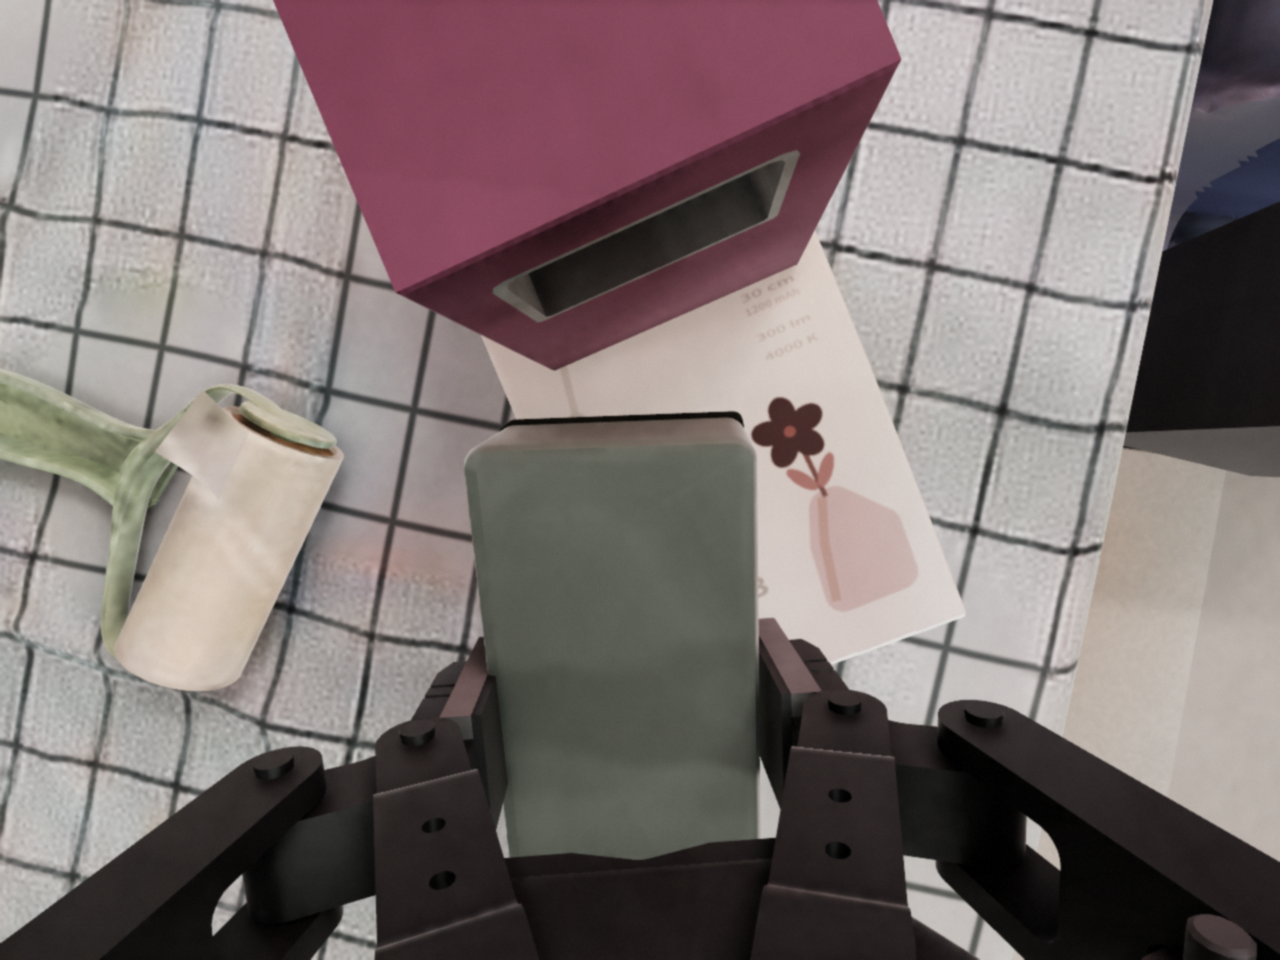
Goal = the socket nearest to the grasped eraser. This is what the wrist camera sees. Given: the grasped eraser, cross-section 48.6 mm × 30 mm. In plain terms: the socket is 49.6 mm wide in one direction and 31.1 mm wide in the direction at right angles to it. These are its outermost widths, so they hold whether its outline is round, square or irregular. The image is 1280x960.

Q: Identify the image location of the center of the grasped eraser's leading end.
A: (614,425)

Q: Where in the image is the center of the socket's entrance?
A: (649,248)

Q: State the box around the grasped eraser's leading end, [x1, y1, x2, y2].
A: [461, 407, 752, 448]

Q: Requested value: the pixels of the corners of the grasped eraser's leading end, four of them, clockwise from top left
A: (461,448), (507,416), (740,407), (752,437)

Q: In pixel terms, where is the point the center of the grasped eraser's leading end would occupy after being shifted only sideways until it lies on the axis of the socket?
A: (707,387)

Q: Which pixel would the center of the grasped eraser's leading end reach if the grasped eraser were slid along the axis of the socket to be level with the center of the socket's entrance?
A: (555,284)

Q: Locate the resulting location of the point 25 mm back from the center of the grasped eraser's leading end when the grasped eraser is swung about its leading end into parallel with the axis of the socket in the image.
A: (667,554)

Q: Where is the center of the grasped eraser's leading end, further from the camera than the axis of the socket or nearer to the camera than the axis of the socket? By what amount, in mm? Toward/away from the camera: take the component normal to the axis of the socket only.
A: Nearer, 2.8 mm

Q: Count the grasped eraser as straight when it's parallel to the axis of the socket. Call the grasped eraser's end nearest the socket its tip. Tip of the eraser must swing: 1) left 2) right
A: 1

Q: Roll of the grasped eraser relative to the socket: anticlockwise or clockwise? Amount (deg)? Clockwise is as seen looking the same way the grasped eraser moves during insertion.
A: Anticlockwise, 2°

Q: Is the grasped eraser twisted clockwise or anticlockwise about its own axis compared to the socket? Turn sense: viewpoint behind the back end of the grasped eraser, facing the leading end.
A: Anticlockwise

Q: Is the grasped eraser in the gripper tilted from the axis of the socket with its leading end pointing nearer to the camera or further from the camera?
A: Nearer

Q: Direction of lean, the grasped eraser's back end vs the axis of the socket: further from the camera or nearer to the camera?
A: Further

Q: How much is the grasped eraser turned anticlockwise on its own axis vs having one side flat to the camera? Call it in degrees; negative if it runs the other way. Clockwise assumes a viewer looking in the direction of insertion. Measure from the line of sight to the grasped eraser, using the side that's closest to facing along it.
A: 7

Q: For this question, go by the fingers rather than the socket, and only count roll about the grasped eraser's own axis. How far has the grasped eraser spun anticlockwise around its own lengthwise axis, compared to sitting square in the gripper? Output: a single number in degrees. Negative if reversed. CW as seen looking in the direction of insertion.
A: 7
